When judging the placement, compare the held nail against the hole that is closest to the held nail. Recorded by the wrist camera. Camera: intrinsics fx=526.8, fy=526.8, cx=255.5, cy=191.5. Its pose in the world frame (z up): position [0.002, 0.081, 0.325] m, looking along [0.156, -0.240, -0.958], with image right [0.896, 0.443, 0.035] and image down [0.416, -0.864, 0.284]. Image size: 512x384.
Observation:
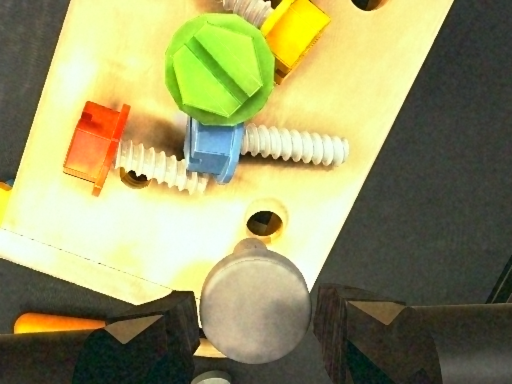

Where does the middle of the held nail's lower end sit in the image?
(250, 254)
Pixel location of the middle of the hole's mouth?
(264, 228)
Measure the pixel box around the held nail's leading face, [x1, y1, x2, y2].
[232, 237, 268, 272]
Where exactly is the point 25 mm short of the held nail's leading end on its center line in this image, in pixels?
(252, 277)
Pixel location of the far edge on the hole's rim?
(266, 246)
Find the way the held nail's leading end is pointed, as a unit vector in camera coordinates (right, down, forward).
[-0.04, -0.19, 0.98]
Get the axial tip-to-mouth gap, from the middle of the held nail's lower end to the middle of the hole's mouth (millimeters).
9.9
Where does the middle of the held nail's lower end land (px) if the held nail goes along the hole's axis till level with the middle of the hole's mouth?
(250, 245)
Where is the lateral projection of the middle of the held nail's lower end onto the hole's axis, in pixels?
(266, 237)
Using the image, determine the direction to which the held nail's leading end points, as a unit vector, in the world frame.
[0.04, -0.09, -0.99]
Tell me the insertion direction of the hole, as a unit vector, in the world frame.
[0.00, 0.00, -1.00]
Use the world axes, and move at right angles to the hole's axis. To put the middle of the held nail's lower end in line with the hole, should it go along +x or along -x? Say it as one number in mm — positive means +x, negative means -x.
2.3
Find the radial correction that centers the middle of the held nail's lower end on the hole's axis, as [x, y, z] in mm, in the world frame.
[2.3, 8.8, 0.0]
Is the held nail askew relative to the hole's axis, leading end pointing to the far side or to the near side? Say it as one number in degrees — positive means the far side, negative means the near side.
6
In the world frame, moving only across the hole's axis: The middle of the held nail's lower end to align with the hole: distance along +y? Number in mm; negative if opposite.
8.8
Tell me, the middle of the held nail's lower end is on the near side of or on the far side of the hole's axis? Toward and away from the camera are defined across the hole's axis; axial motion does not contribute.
Far side
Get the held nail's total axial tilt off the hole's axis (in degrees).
6
